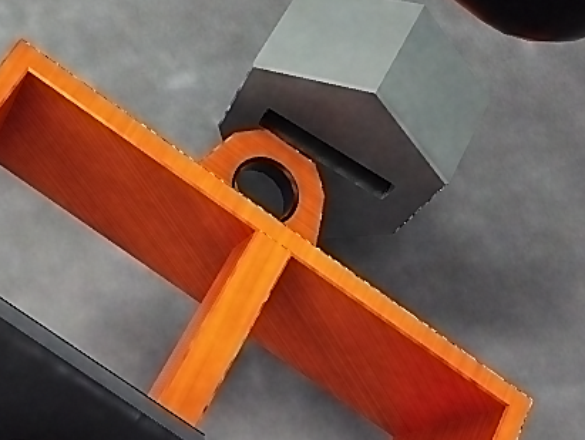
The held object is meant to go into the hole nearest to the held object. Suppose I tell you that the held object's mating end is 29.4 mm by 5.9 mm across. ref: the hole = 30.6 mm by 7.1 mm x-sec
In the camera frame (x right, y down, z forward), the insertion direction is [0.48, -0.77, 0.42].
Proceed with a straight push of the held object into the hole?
Not yet. Turn the held object 7° anticlockwise, as seen from its back end. Move the held object 7 mm to the right and 5 mm away from the viewer. Then guide it straight in.
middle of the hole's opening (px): [325, 154]
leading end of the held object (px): [285, 151]
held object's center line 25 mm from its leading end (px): [229, 246]
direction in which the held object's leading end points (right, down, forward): [0.48, -0.77, 0.42]
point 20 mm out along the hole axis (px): [284, 228]
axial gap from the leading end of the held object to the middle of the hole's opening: 7 mm
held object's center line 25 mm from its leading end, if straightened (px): [229, 246]
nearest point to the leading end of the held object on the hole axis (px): [311, 180]
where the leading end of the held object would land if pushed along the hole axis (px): [300, 125]
